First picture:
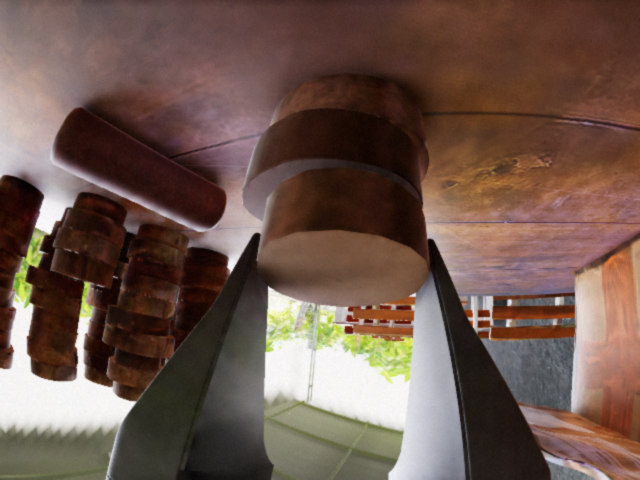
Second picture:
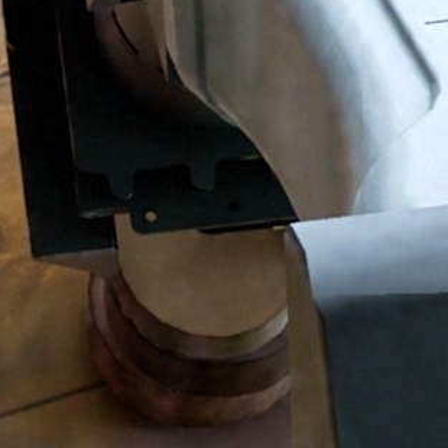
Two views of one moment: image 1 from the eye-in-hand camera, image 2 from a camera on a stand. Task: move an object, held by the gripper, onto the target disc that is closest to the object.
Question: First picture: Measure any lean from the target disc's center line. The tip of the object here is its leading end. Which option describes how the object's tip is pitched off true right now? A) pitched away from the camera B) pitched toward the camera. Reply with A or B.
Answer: A

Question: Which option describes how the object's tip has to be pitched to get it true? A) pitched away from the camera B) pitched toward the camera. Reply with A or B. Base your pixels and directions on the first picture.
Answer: B

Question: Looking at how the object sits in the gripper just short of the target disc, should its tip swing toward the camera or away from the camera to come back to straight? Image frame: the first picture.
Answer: Its tip should swing 10° toward the camera.

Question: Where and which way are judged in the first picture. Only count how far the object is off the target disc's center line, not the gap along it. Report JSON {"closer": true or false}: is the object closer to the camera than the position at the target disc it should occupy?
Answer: {"closer": true}

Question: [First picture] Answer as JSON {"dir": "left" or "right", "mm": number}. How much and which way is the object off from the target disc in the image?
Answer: {"dir": "right", "mm": 3.4}

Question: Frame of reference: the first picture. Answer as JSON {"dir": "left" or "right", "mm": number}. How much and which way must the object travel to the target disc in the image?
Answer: {"dir": "left", "mm": 3.4}

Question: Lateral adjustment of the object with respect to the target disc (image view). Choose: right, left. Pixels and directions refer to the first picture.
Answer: Left
